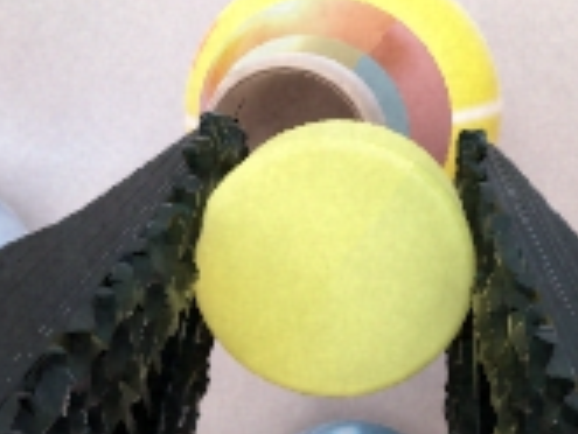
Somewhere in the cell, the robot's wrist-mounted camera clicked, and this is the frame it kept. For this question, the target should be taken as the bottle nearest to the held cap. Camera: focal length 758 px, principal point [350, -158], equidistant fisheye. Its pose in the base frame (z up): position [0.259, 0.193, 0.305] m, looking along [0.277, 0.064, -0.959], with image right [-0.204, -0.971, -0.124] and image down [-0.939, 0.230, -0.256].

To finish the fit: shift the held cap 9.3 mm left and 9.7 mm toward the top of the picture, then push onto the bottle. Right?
No. Tilt the held cap's tail end 4 degrees left, pivoting on its leading end. Then make that move, and push it straight on.
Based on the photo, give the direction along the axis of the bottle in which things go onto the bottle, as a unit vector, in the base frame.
[0.00, 0.00, -1.00]
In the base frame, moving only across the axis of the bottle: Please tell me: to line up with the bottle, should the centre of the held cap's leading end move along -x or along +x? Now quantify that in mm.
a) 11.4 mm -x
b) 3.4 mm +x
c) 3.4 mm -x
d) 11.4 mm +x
d
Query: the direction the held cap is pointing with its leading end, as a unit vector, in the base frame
[-0.02, 0.07, -1.00]
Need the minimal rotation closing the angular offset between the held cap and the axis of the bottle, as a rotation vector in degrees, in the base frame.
[-4, -1, 0]
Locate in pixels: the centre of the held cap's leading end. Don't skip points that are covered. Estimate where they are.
[341, 239]
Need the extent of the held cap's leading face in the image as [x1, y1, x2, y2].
[218, 120, 466, 350]
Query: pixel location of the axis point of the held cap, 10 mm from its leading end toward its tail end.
[335, 259]
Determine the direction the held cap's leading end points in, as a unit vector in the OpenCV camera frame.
[0.06, 0.29, 0.96]
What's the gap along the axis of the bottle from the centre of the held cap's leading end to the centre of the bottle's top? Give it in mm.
Unclear when looking along the axis: roughly 3 to 14 mm. A side view would help.
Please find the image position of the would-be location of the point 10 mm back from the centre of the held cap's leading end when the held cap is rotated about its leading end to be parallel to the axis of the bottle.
[328, 262]
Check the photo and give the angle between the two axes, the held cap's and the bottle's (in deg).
4
